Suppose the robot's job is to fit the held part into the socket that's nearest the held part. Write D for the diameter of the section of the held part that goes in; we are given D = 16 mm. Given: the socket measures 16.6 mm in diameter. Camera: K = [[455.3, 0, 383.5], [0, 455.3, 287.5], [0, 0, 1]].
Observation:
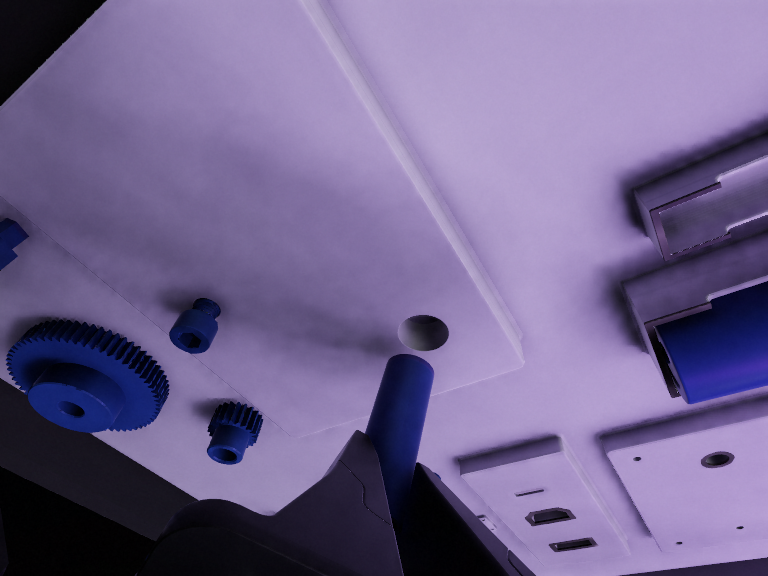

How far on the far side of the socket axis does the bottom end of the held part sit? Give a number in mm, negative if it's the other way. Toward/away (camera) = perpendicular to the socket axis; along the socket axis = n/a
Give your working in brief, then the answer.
Leading end at (410, 369), socket at (423, 333)
Gap along the axis ≈ 10.2 mm
Pushed straight in, it lands at (411, 346)
Its miss has a component of 13.1 px further from the camera
Scale that way ≈ 2.08 px/mm
Offset = 13.1 / 2.08 = 6.3 mm
Answer: 6.3

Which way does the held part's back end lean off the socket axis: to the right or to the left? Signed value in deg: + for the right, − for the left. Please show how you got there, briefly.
Leading end at (410, 369)
30 mm back along its center line: (388, 452)
If it were straight, that would be at (407, 452)
The difference has a component of 18.8 px to the left
At about 3.61 px/mm, that's 18.8 / 3.61 = 5.2 mm
Its back end leans asin(5.2 / 30) = 10° that way, so its leading end points to the right
Answer: -10

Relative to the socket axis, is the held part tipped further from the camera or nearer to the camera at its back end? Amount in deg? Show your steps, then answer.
Leading end at (410, 369)
30 mm back along its center line: (388, 452)
If it were straight, that would be at (407, 452)
The difference has a component of 2.1 px further from the camera
At about 1.99 px/mm, that's 2.1 / 1.99 = 1.1 mm
Its back end leans asin(1.1 / 30) = 2° that way, so its leading end points nearer to the camera
Answer: Further, 2 degrees

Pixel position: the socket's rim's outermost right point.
(448, 334)

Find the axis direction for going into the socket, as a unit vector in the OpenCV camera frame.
[0.08, -0.63, 0.77]

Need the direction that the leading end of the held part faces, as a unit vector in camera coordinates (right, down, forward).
[0.25, -0.64, 0.73]

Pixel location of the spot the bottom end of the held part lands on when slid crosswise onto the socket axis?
(422, 356)
